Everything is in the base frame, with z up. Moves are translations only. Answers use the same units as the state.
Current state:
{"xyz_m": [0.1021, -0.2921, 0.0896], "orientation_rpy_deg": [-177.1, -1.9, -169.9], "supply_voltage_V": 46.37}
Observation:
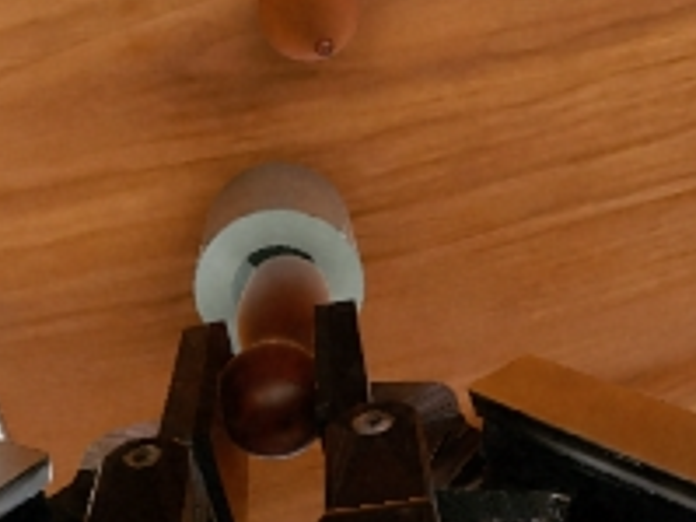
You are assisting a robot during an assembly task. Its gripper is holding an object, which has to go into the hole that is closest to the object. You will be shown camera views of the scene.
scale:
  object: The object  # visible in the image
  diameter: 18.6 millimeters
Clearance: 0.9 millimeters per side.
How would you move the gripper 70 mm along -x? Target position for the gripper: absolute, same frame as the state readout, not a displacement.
[0.0321, -0.2921, 0.0896]
